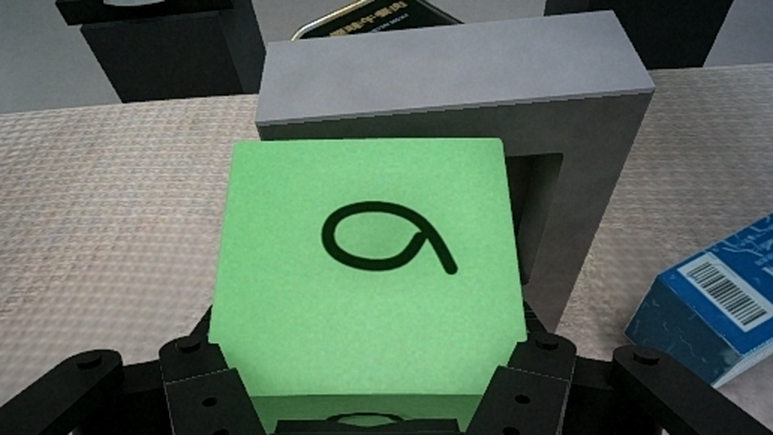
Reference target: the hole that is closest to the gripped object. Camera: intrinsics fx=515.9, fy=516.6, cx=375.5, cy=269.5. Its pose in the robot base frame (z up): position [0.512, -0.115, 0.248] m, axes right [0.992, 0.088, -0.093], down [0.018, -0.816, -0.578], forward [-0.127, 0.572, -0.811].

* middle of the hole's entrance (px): (439, 237)
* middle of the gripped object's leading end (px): (368, 207)
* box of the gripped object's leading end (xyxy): [231, 134, 502, 256]
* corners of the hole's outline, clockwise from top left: (320, 171), (565, 152), (528, 285), (349, 297)
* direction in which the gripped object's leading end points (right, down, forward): [0.00, -0.90, 0.43]
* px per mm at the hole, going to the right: 2.7
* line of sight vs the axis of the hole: 51°
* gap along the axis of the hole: 6.5 mm
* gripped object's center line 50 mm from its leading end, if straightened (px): (371, 346)
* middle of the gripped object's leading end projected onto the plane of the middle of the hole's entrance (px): (368, 192)
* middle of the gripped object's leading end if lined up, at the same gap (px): (441, 251)

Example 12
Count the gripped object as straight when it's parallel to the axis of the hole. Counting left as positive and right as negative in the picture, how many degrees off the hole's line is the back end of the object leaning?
2°

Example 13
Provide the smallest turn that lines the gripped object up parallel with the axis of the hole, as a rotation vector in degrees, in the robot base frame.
[-10, -1, 2]

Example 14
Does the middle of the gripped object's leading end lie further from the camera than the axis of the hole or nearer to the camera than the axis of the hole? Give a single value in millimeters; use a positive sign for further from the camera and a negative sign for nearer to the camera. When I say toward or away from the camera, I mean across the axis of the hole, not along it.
-26.6

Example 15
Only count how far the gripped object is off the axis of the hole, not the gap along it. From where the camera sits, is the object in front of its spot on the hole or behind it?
in front

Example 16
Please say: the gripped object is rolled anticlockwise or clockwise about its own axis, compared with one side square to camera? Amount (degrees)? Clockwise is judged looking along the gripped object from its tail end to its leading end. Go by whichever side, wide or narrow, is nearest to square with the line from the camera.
anticlockwise, 1°

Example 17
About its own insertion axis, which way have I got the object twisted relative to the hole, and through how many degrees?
Clockwise, through 5 degrees.

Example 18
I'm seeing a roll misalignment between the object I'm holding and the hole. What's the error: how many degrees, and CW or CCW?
5° CW

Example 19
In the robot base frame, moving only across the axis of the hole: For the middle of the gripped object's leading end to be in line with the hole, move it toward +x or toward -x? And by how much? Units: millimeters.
+x, 23.4 mm

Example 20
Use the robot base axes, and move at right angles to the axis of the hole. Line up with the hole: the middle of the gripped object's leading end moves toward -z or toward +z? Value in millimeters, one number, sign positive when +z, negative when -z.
-26.4

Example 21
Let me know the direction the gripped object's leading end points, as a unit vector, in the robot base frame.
[-0.07, 0.98, 0.17]

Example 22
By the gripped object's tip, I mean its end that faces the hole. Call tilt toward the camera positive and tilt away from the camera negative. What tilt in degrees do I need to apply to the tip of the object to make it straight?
-10°

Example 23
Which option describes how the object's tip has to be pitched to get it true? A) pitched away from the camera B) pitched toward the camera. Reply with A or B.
A

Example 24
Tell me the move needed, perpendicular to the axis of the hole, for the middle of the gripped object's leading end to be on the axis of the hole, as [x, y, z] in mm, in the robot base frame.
[23.4, 2.7, -26.4]

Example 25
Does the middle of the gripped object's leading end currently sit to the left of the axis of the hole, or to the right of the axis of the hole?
left
